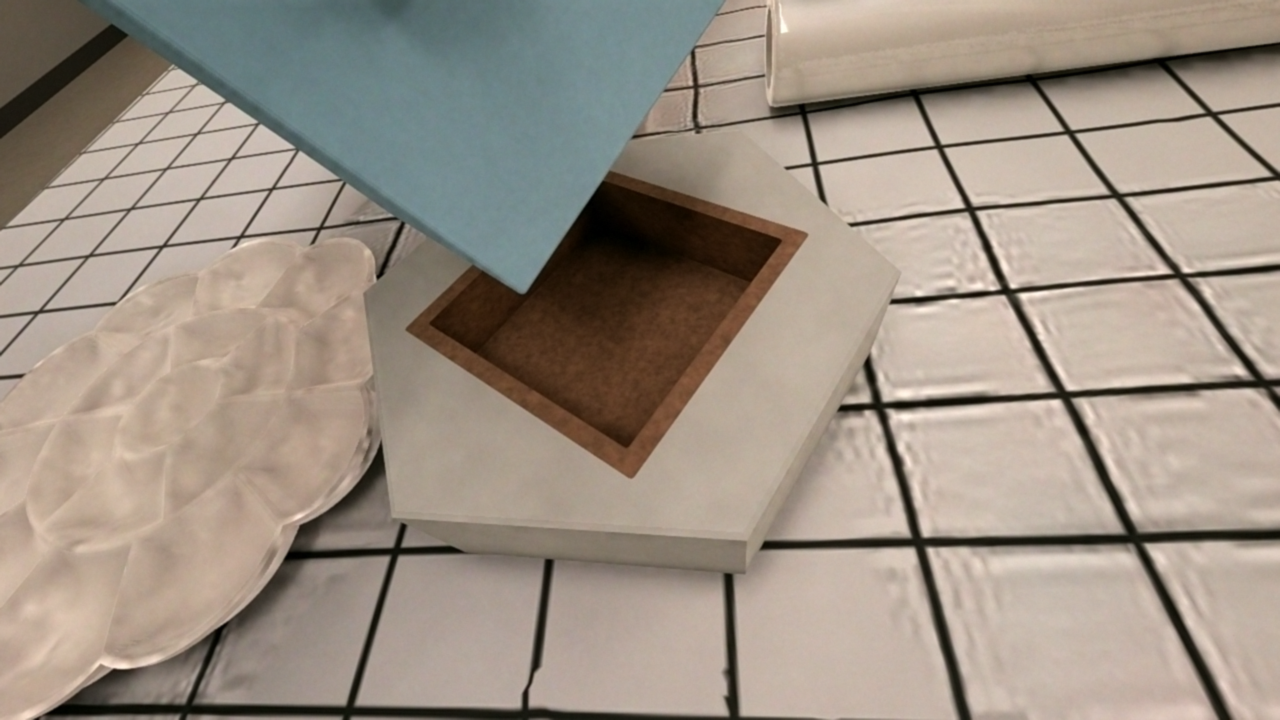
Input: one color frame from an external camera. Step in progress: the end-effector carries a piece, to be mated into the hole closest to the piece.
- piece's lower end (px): (534, 121)
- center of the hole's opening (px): (601, 282)
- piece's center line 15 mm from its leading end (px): (484, 65)
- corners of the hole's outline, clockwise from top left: (427, 323), (584, 173), (783, 239), (628, 449)
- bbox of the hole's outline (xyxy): [427, 173, 783, 449]
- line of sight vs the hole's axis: 45°
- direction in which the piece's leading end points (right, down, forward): [0.51, 0.39, 0.77]
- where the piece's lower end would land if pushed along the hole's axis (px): (583, 254)
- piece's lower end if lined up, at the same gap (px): (555, 149)

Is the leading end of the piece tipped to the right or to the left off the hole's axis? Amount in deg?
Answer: right, 22°

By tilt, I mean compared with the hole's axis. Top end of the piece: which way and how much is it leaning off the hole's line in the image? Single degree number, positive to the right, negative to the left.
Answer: -22°

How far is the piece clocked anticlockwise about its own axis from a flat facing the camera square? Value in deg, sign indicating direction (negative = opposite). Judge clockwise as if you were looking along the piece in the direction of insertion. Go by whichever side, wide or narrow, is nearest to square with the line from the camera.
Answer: +19

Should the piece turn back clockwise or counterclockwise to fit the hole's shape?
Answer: counterclockwise

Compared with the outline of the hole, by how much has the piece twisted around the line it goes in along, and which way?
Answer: Clockwise, 6°.

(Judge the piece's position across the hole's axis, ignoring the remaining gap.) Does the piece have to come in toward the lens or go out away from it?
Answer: in

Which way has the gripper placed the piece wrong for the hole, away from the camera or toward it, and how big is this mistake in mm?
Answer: Away from the camera, 14 mm.
